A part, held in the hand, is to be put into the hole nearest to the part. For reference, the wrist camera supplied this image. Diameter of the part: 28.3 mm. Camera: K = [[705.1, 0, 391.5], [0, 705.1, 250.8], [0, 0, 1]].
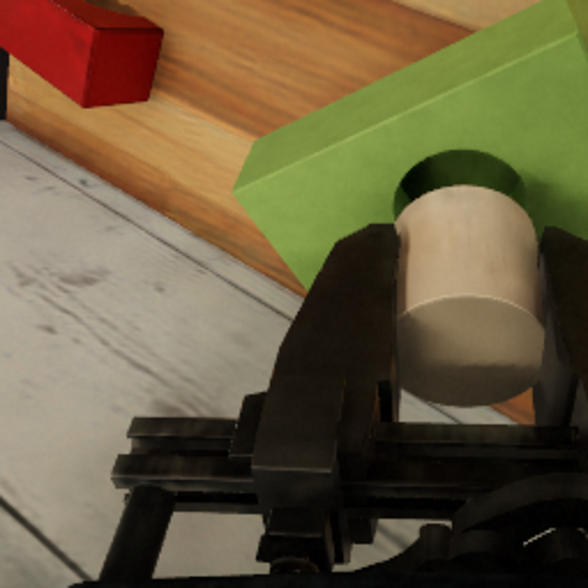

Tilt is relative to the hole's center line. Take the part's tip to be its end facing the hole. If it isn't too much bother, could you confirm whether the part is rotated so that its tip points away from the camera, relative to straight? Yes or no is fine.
No

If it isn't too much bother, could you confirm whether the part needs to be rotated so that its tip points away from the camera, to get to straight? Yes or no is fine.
Yes

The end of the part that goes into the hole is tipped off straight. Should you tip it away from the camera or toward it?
away

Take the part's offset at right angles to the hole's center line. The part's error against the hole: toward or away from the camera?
Toward
